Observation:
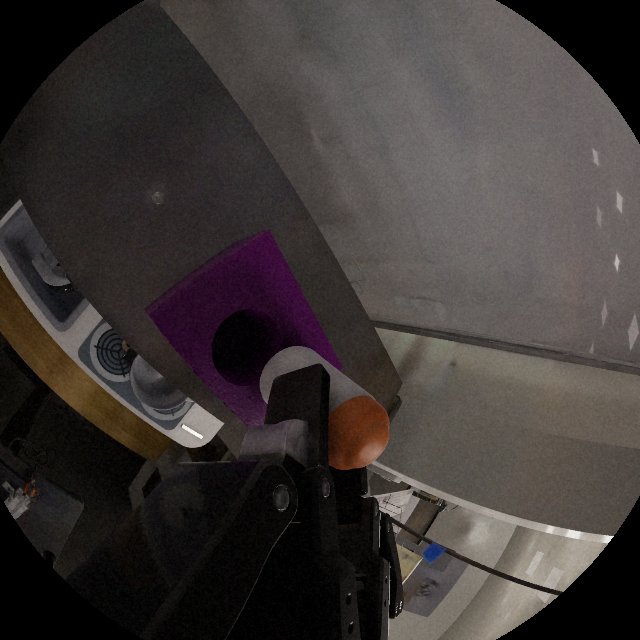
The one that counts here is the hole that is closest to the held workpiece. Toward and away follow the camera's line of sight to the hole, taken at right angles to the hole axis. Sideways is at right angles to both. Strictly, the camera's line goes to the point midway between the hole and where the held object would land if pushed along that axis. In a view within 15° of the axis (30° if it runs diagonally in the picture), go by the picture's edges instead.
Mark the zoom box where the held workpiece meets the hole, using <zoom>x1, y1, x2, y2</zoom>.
<zoom>190, 210, 500, 520</zoom>
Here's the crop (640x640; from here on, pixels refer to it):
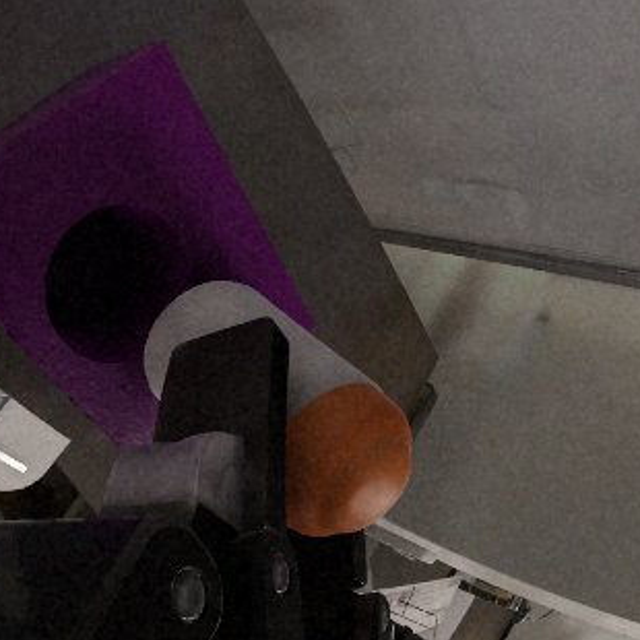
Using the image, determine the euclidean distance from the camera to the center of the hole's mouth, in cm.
11.5 cm
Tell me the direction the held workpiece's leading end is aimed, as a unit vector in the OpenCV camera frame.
[-0.55, -0.26, 0.80]
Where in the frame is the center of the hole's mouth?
[121, 285]
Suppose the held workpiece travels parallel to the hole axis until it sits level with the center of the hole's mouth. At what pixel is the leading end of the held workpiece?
[198, 340]
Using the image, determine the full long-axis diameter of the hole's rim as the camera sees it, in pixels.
161 px
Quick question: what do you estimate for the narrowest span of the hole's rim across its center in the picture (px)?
141 px
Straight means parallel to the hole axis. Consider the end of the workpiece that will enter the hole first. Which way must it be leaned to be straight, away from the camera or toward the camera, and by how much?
Toward the camera, 3°
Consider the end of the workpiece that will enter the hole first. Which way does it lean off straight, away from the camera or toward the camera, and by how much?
Away from the camera, 3°
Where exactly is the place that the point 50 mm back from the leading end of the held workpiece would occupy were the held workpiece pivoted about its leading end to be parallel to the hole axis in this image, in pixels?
[376, 416]
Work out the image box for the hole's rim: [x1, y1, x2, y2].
[44, 204, 188, 363]
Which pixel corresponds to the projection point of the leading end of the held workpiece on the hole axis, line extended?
[129, 289]
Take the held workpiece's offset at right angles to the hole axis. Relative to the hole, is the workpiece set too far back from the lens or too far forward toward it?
Too far back from the lens, 26 mm.
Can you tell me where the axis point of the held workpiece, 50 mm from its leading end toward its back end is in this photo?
[342, 465]
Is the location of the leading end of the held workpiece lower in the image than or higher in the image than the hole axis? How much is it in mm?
lower, 4 mm
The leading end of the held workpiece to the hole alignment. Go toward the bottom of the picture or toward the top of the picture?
up
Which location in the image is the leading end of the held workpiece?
[207, 344]
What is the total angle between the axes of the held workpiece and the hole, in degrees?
12°
